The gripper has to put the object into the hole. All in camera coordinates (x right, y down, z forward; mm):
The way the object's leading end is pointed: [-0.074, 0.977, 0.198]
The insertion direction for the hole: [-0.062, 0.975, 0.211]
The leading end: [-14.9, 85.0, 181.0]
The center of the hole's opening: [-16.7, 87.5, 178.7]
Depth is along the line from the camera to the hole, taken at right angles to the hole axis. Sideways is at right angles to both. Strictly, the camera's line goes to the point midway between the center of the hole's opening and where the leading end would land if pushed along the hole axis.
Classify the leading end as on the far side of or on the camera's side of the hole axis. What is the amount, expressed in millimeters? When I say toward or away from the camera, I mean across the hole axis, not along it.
Far side, 3 mm
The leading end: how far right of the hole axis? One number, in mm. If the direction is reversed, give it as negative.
2
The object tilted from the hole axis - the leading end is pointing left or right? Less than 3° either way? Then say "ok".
ok
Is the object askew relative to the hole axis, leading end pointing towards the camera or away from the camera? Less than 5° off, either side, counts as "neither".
neither
